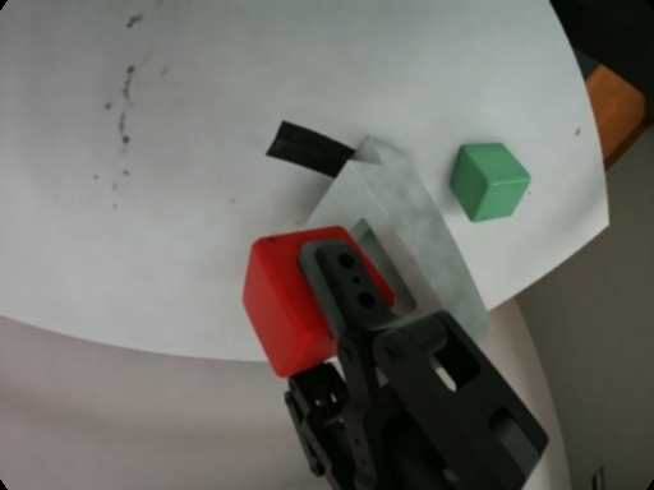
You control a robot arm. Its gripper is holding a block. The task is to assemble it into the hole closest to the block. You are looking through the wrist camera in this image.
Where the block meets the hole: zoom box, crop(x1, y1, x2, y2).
crop(200, 130, 480, 410)
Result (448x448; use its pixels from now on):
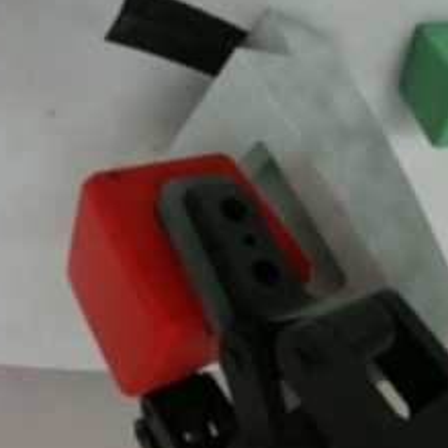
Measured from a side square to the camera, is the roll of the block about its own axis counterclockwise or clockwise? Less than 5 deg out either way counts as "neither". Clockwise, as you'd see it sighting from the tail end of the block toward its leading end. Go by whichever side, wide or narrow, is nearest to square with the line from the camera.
Counterclockwise
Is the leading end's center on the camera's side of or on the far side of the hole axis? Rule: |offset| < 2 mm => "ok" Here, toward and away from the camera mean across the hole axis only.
ok
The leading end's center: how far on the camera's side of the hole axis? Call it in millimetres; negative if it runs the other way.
+0.4
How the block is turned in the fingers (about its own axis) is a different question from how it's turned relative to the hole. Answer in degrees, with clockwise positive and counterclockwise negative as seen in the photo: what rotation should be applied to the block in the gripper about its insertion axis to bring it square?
+7°
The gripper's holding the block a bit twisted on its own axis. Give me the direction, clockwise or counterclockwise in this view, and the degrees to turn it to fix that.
Clockwise, 7°
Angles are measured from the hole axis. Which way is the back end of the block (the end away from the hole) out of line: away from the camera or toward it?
Away from the camera
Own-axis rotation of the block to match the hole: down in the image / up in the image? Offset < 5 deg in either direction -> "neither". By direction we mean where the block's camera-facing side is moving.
Down
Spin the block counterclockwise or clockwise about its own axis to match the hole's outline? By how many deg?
Clockwise, 8 deg
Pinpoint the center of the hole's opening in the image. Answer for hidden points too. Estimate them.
(254, 250)
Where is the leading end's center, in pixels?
(239, 254)
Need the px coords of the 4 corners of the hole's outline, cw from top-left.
(260, 137), (350, 284), (247, 347), (185, 225)
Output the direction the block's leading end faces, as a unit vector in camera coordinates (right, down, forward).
[0.81, -0.16, 0.57]
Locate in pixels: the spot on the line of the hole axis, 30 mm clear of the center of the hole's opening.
(181, 271)
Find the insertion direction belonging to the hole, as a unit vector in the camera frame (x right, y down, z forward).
[0.77, -0.10, 0.63]
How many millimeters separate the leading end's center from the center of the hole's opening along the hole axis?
7.0 mm
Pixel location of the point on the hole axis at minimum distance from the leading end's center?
(239, 255)
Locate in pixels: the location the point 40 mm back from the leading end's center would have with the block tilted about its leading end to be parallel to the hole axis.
(130, 283)
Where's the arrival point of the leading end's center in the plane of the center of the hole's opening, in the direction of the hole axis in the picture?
(255, 249)
